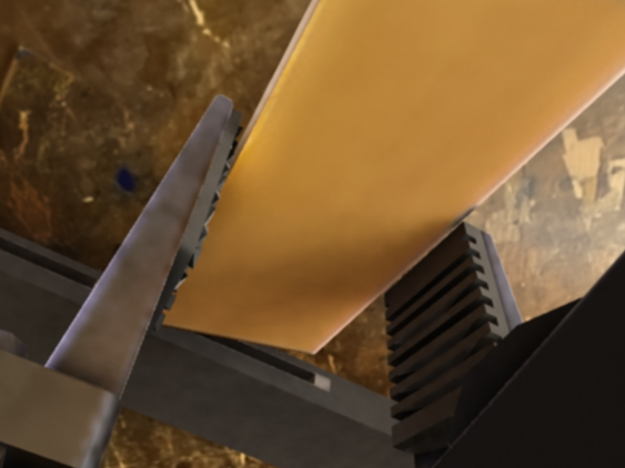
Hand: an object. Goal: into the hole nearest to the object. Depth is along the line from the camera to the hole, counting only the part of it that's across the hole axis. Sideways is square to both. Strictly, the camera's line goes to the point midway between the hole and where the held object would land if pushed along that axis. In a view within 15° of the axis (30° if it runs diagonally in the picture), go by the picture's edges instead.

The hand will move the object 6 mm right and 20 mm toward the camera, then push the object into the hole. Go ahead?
No. That move goes the wrong way. Turn the object 15 degrees clockwise, as seen from its rear end. Shift the object 6 mm right and 20 mm away from the camera. Then guide it straight in.
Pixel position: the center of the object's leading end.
[236, 336]
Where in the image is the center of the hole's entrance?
[250, 351]
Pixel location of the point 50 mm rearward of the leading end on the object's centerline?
[347, 199]
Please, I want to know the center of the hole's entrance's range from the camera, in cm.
15.7 cm
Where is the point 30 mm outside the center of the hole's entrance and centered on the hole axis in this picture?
[296, 298]
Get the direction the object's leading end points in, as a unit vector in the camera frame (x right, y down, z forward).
[-0.39, 0.57, 0.72]
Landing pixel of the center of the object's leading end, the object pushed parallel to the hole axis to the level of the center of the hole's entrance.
[204, 377]
